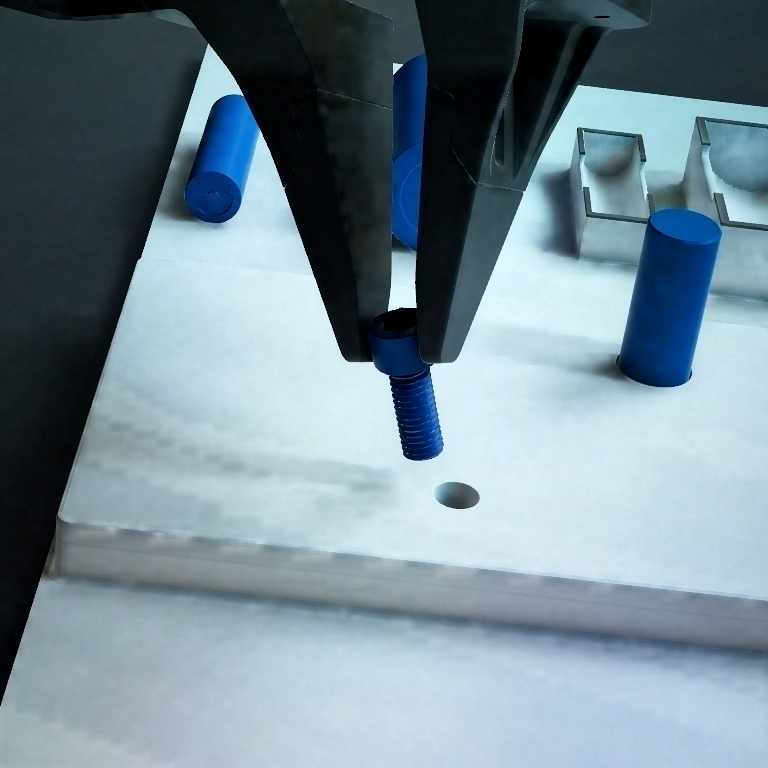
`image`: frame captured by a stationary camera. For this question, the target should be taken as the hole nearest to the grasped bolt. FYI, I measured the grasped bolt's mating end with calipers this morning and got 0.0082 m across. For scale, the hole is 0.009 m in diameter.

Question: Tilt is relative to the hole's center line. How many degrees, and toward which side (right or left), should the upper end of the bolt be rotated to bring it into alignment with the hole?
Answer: 15.8° to the right

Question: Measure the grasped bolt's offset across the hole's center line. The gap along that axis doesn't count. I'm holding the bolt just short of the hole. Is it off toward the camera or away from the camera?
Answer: It's off away from the camera.

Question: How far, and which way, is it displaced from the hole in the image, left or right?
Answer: 8 mm left

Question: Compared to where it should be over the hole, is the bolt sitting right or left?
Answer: left

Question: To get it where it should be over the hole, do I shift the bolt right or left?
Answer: right
